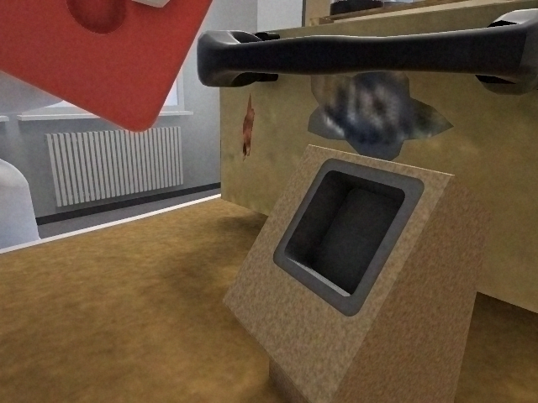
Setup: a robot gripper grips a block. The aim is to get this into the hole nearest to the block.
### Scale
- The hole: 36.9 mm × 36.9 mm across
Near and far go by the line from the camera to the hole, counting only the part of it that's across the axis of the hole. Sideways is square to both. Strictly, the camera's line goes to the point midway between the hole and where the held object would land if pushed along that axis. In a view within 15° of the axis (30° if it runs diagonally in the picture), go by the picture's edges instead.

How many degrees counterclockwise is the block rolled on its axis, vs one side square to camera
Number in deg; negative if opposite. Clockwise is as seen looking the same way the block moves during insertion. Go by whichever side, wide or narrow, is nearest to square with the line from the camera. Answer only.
9
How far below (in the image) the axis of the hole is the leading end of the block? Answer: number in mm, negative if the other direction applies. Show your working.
Leading end at [163, 62], hole at [337, 226]
Gap along the axis ≈ 73.6 mm
Pushed straight in, it lands at [353, 199]
Its miss has a component of 30.8 px toward the top of the picture
Scale that way ≈ 2.97 px/mm
Offset = 30.8 / 2.97 = 10.4 mm
Answer: -10.4
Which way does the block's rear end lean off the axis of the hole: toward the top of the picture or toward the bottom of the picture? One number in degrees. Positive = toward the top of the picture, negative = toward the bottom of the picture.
-5
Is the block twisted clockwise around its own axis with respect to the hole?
yes
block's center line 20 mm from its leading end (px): [68, 3]
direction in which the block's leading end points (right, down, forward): [0.74, 0.34, 0.59]
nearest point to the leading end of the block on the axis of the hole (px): [139, 102]
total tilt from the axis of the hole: 5°
